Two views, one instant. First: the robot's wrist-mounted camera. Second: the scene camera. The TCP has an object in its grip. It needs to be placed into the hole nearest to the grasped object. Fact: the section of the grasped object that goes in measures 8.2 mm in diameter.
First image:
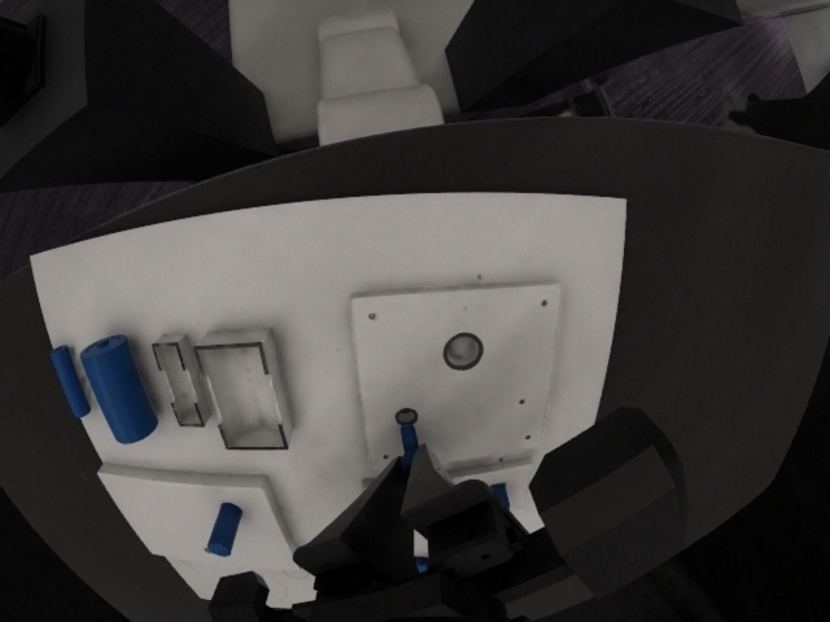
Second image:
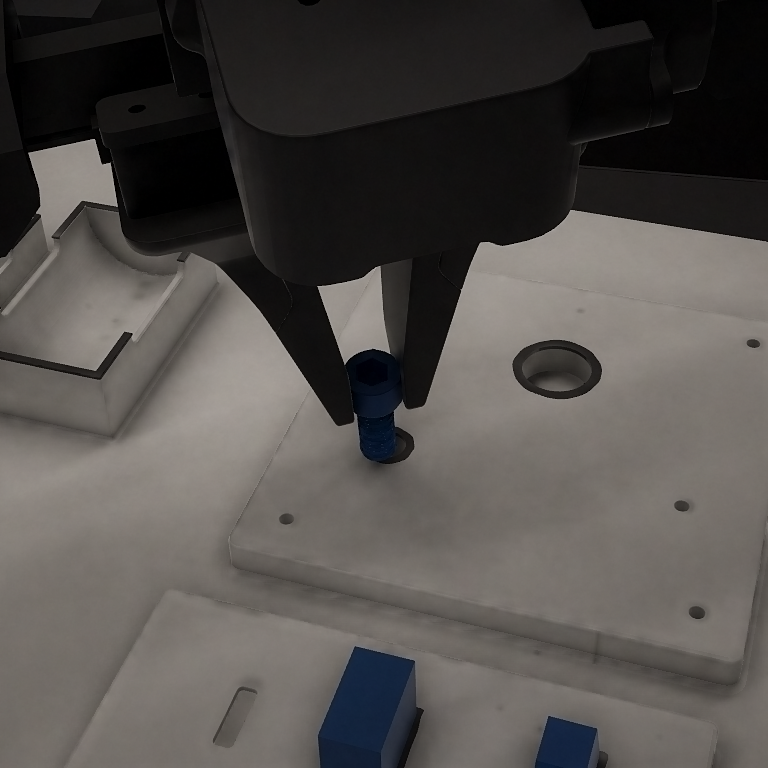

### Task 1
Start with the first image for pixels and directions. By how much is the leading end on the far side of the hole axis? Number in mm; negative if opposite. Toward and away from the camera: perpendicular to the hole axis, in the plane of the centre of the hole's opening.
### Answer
5.3

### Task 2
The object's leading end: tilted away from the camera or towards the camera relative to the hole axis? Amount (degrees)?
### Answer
towards, 11.9 deg

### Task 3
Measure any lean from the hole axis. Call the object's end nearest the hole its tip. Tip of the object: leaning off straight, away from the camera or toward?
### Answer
Toward

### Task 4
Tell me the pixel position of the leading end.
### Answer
(407, 428)

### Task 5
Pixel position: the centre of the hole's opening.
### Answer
(406, 417)

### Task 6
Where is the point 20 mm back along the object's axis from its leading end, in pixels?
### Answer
(413, 456)

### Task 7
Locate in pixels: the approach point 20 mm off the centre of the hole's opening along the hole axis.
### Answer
(410, 439)

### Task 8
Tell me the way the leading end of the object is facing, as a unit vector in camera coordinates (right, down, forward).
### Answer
[-0.17, -0.50, 0.85]

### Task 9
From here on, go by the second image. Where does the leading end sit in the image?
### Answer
(378, 447)

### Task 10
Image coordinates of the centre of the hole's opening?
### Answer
(386, 444)

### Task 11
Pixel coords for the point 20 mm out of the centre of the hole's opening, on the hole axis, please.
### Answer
(385, 379)

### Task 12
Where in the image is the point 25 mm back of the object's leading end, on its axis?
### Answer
(373, 382)

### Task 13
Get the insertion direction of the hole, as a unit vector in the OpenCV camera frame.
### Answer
[0.02, 0.75, 0.66]

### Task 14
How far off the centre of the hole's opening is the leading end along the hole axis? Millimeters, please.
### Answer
3.7 mm

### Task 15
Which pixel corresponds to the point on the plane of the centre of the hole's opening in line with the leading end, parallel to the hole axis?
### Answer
(379, 459)

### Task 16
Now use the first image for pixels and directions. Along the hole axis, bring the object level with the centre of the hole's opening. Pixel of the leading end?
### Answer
(406, 424)

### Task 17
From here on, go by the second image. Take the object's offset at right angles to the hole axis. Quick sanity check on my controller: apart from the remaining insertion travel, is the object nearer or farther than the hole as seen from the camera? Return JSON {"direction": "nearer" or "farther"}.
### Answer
{"direction": "nearer"}
